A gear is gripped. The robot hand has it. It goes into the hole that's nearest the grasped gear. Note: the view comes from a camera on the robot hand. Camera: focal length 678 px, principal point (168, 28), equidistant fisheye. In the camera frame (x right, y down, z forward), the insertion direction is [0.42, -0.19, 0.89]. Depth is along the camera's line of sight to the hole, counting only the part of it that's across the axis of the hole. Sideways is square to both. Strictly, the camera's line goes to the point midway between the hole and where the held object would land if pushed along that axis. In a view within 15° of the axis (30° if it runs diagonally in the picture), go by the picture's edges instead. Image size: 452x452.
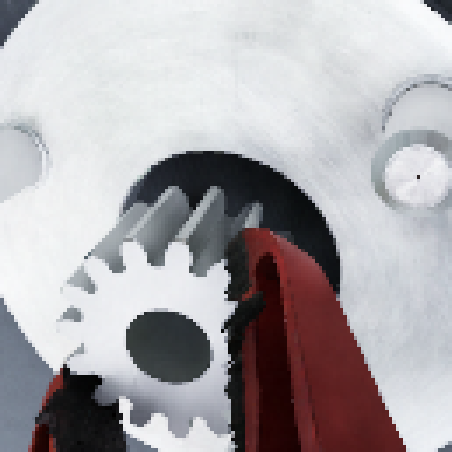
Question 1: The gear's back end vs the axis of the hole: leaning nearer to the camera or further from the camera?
nearer
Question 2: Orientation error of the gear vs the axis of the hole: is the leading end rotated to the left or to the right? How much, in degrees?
left, 5°
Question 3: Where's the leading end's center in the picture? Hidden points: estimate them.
(204, 281)
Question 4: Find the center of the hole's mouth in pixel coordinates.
(222, 261)
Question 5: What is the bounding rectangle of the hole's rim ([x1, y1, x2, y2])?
[117, 152, 339, 355]
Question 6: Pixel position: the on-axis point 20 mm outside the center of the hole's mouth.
(184, 311)
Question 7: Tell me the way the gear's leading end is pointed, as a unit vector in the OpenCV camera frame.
[0.29, -0.12, 0.95]
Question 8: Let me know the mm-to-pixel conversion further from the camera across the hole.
3.7
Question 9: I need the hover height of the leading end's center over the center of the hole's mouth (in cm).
0.9 cm
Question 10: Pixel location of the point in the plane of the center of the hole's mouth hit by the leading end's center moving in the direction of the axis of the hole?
(220, 260)
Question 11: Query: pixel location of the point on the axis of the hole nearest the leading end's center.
(206, 283)
